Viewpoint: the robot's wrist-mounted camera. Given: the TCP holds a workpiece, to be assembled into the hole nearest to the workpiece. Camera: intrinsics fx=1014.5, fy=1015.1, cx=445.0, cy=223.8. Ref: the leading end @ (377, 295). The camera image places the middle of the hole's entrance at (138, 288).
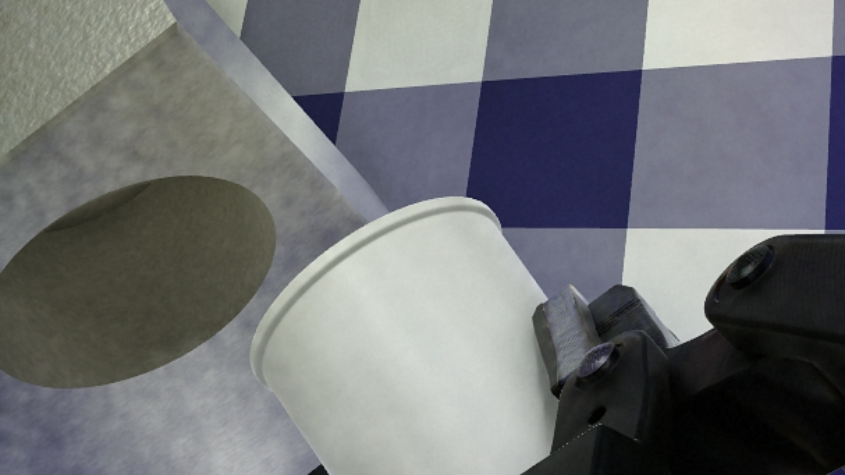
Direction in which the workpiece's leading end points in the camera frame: [-0.53, -0.71, 0.46]
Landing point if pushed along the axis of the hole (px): (322, 213)
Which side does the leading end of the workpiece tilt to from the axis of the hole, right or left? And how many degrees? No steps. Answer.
1° left
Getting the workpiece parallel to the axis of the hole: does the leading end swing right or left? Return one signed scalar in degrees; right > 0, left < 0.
+1
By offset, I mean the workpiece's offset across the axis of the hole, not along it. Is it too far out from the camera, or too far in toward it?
Too far out from the camera, 7.0 mm.
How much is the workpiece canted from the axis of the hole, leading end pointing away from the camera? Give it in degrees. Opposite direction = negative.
-4
